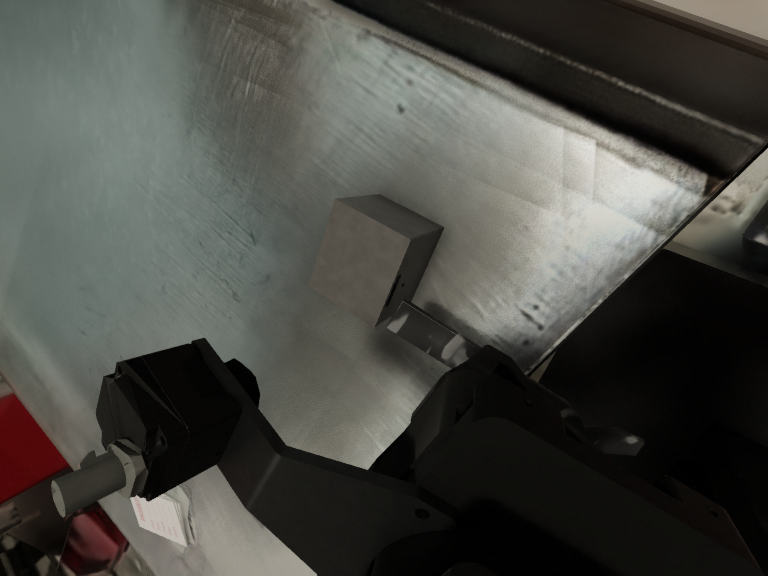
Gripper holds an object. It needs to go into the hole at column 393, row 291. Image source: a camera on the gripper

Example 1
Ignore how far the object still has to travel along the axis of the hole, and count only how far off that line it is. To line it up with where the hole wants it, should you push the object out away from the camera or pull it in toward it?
Push out

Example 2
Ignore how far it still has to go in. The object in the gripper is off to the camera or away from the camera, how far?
To the camera, 5 mm.

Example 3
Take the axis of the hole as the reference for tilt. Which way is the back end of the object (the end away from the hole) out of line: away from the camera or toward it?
Away from the camera

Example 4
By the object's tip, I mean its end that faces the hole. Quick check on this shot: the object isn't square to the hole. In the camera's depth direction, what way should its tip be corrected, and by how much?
Away from the camera, 15.0°

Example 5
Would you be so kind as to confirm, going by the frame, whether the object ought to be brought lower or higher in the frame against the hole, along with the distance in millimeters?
Higher, 9 mm

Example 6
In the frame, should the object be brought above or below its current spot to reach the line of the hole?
Above

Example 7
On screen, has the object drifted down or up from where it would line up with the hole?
Down
